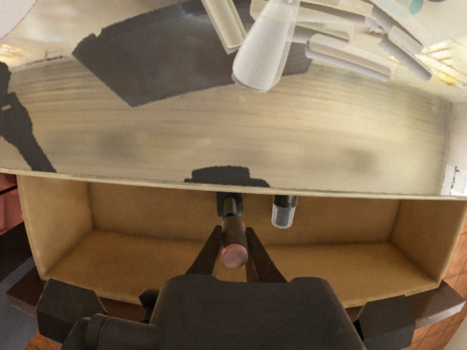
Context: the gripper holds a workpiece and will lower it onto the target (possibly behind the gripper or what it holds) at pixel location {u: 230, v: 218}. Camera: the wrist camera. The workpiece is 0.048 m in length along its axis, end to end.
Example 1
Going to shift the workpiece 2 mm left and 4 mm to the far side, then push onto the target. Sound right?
Yes. It's already straight, so go ahead.
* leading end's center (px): (232, 226)
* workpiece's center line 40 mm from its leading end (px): (234, 252)
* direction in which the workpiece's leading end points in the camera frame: [-0.03, -0.20, 0.98]
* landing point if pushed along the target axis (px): (232, 214)
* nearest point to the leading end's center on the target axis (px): (230, 230)
